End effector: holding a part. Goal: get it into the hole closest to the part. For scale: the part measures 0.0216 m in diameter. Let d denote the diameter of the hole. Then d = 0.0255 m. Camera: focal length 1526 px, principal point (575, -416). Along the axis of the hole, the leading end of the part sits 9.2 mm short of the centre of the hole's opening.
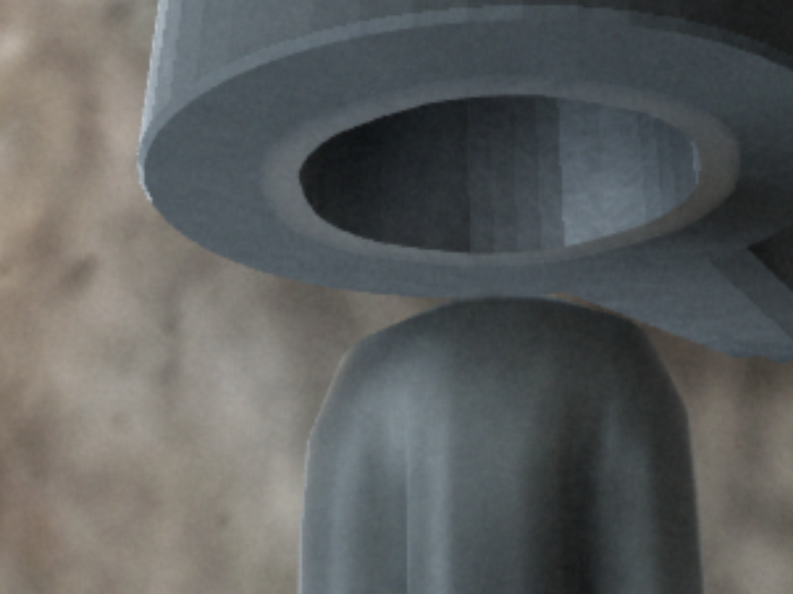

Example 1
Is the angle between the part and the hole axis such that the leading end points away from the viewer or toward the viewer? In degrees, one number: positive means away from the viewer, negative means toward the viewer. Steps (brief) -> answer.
If it were straight, the part would be seen about 73° from end-on
It's seen about 72° from end-on
Its tail end leans 73 - 72 = 1° toward the viewer, so its leading end points away from the viewer
=> 1
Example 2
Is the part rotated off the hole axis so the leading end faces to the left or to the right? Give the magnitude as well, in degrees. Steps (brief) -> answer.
Leading end at (496, 323)
10 mm back along its center line: (503, 521)
If it were straight, that would be at (499, 522)
The difference has a component of 3.6 px to the right
At about 18.73 px/mm, that's 3.6 / 18.73 = 0.2 mm
Its tail end leans asin(0.2 / 10) = 1° that way, so its leading end points to the left
=> left, 1 degree
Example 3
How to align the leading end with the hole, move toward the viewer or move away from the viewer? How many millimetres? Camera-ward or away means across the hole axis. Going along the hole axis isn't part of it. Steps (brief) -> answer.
Leading end at (496, 323), hole at (502, 182)
Gap along the axis ≈ 9.2 mm
Pushed straight in, it lands at (493, 166)
Its miss has a component of 16.2 px toward the viewer
Scale that way ≈ 6.23 px/mm
Offset = 16.2 / 6.23 = 2.6 mm
=> away, 2.6 mm
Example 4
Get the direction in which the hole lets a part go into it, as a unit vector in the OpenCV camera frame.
[-0.05, -0.74, 0.67]
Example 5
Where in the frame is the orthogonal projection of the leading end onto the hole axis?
(505, 337)
